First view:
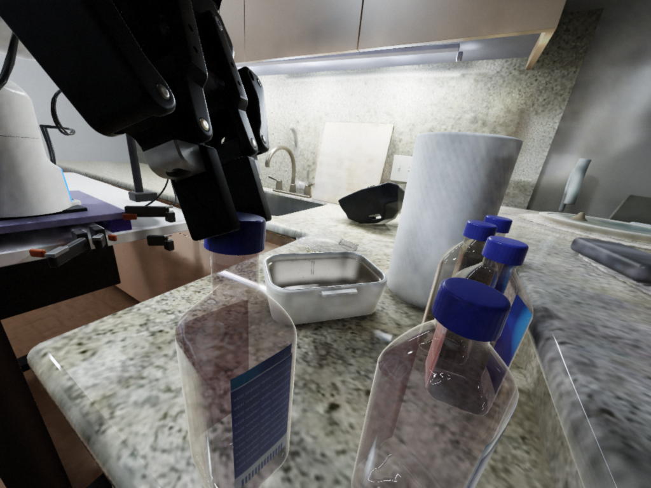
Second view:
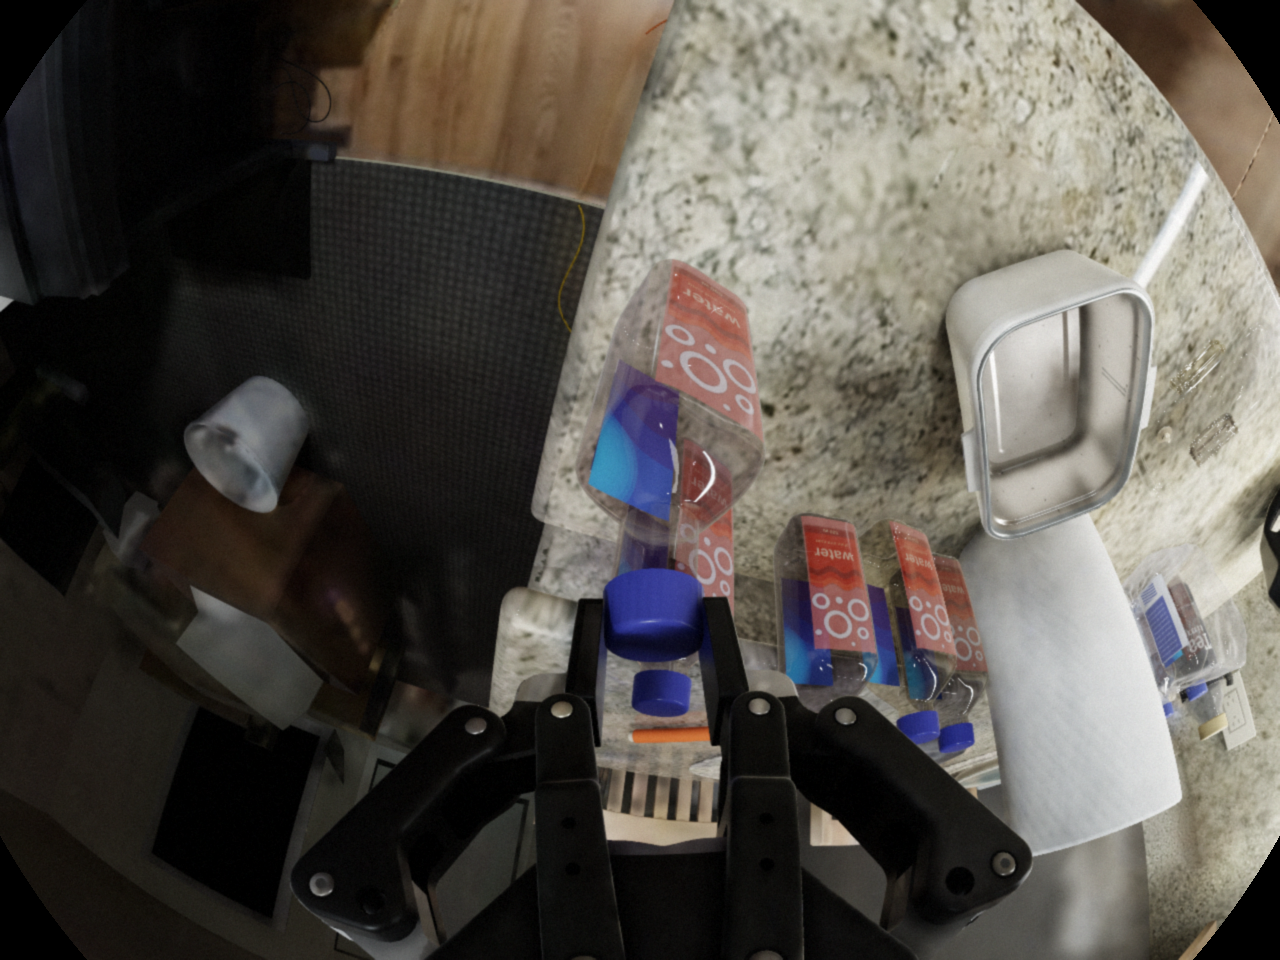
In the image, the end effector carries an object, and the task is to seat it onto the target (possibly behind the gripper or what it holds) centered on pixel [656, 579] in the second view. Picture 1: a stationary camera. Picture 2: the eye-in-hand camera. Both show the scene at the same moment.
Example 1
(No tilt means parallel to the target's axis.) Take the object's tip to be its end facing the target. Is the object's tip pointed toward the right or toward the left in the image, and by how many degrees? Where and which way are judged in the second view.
Toward the left, 6°

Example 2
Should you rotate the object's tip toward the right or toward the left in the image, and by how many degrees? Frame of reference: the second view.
Toward the right, 6°
